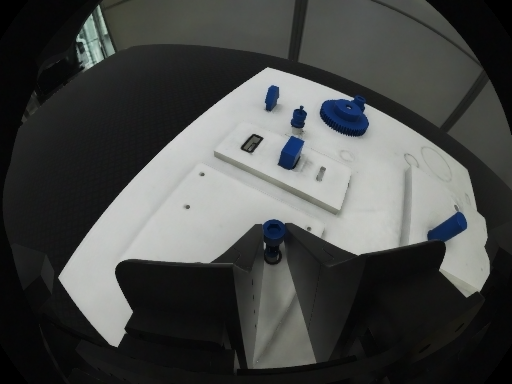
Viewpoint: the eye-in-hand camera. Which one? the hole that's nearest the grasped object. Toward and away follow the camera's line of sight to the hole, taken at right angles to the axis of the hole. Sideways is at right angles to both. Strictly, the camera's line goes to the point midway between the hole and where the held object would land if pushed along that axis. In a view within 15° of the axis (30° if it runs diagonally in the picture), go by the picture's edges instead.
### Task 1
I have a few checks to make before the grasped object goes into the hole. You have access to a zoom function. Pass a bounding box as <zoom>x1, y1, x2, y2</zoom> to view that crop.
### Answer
<zoom>210, 200, 310, 300</zoom>
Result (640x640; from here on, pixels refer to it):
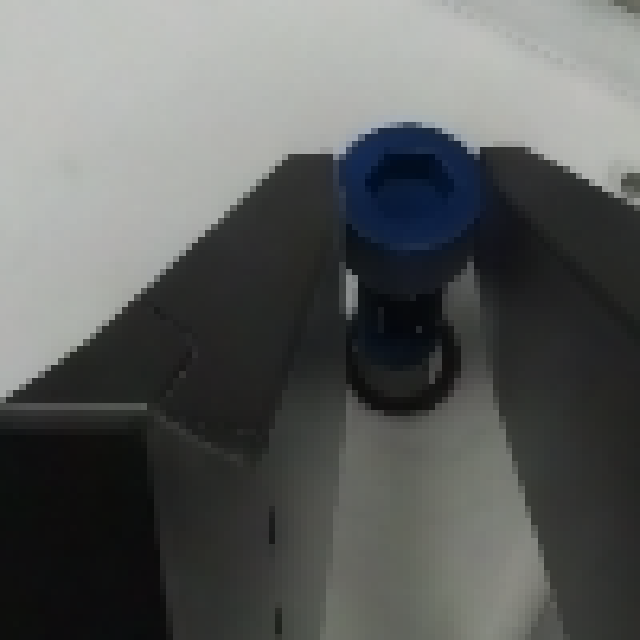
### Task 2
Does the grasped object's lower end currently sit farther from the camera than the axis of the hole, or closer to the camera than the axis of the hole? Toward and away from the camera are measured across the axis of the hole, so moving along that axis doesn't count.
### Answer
farther
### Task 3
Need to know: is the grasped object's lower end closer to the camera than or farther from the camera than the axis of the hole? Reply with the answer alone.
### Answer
farther
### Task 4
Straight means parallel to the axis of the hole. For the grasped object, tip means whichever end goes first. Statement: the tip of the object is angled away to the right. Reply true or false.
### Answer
true
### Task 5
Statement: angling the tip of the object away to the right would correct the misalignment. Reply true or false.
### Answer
false
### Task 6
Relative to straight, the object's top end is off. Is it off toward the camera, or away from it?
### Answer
away
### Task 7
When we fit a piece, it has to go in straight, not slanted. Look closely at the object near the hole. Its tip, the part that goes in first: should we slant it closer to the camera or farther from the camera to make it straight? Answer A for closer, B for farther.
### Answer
B
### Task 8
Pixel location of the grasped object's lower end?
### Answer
(397, 335)
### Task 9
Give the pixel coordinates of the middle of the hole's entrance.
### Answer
(398, 354)
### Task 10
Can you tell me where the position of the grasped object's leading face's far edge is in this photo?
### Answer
(414, 303)
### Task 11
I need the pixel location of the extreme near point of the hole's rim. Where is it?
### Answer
(379, 392)
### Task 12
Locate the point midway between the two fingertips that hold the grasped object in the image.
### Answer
(389, 210)
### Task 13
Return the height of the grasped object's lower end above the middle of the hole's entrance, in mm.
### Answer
1 mm
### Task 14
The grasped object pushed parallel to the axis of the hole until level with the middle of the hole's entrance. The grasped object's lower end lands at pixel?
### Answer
(395, 339)
